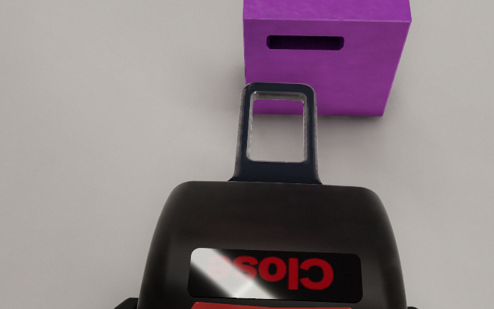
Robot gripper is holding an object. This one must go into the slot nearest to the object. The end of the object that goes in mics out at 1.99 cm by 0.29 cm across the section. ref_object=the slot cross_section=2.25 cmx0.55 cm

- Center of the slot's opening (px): x=305, y=42
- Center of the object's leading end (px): x=278, y=85
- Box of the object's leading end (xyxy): [245, 80, 312, 90]
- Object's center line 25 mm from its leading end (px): x=276, y=154
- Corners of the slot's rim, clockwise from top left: x=266, y=35, x=345, y=36, x=342, y=50, x=266, y=48
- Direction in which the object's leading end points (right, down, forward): [0.03, -0.81, 0.58]
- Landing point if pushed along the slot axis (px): x=279, y=31
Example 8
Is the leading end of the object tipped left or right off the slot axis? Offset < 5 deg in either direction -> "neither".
neither
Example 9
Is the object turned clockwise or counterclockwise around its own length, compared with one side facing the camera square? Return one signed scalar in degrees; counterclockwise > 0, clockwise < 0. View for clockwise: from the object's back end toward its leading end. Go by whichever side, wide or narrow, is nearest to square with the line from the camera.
-1
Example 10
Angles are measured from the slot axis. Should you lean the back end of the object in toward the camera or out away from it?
away
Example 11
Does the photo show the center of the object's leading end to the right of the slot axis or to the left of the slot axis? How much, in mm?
7.4 mm left
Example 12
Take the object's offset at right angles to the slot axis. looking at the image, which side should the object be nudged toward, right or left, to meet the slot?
right
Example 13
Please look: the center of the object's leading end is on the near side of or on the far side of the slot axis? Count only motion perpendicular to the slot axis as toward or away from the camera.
Near side
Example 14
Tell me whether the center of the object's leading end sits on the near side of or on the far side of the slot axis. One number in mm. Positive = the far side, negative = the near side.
-4.6
